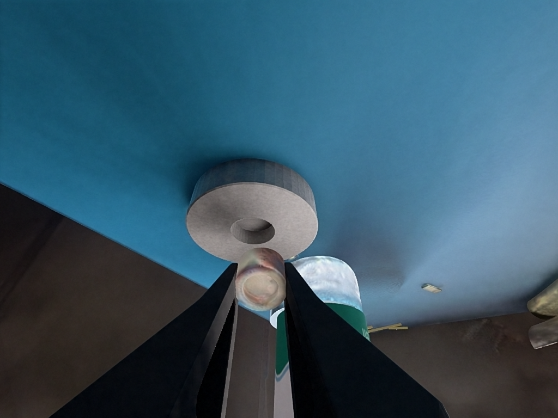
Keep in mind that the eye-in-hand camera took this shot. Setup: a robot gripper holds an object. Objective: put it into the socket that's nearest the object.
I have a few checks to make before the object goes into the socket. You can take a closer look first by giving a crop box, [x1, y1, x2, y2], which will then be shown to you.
[220, 190, 340, 310]
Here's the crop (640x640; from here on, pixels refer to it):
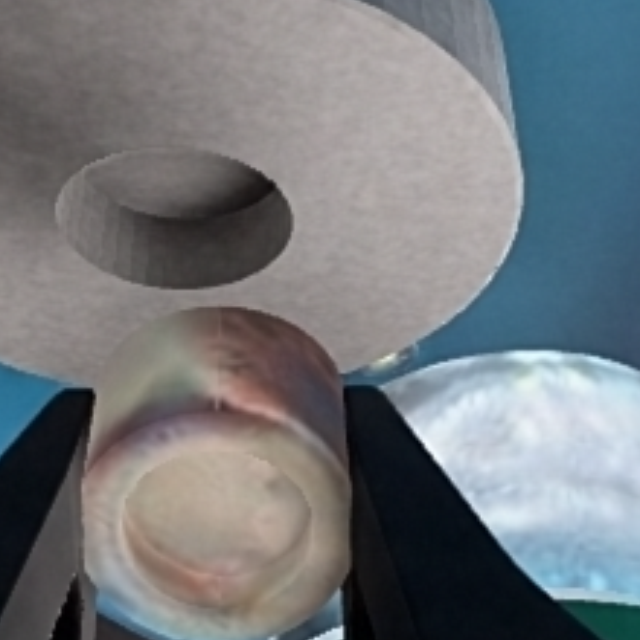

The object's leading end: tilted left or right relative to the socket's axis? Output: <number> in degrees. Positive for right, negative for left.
1

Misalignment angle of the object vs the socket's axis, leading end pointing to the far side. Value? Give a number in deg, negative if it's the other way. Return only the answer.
23

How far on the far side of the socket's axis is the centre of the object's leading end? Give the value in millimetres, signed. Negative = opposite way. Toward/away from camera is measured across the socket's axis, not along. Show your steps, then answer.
Leading end at (220, 409), socket at (174, 222)
Gap along the axis ≈ 19.8 mm
Pushed straight in, it lands at (227, 227)
Its miss has a component of 2.4 px to the far side
Scale that way ≈ 6.25 px/mm
Offset = 2.4 / 6.25 = 0.4 mm
Answer: 0.4
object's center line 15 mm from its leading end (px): (215, 531)
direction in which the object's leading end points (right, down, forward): [-0.03, -0.41, 0.91]
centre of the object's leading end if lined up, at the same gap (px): (161, 405)
